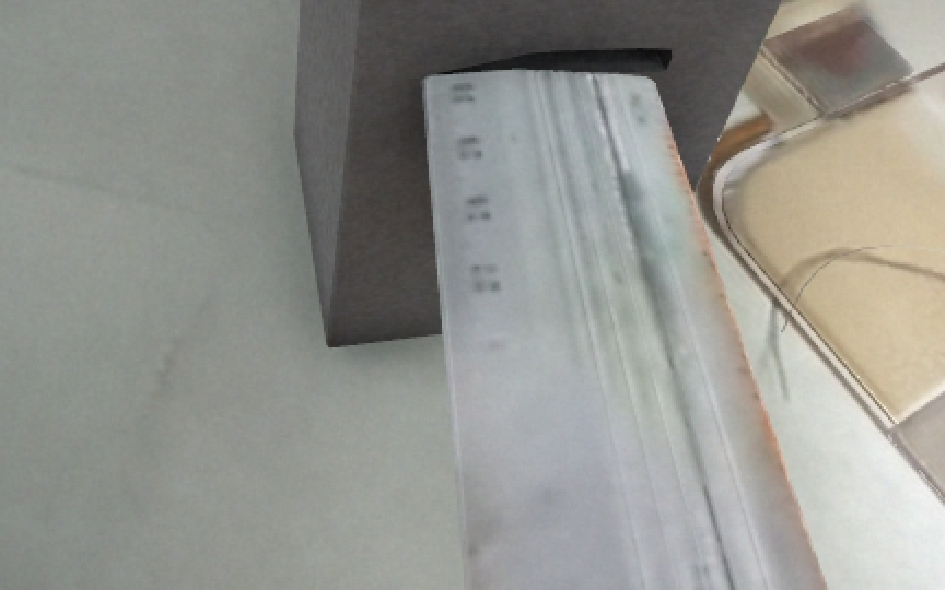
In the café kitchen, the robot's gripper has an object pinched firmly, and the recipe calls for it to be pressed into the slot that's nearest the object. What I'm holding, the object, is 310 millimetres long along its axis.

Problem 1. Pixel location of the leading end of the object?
(541, 76)

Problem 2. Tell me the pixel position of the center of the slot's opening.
(558, 63)

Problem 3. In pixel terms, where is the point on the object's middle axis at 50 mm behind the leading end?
(612, 401)

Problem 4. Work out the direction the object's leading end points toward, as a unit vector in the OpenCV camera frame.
[-0.18, -0.64, 0.74]

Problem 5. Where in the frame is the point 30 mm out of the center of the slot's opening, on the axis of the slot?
(626, 253)

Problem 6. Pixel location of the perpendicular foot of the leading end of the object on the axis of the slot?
(565, 83)

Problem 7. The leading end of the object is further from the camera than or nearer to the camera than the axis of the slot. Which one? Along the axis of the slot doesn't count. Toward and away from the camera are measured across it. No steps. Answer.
Nearer

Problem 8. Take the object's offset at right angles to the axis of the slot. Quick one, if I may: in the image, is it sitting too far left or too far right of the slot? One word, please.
left

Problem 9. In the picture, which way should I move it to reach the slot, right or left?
right

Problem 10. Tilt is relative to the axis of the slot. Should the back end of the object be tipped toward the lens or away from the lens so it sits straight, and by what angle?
Away from the lens, 12°

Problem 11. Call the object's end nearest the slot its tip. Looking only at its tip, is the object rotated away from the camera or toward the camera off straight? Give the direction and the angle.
Away from the camera, 12°

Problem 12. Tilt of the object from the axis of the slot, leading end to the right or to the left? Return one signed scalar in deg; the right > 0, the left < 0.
+4

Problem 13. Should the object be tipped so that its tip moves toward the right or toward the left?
Its tip should move toward the left.
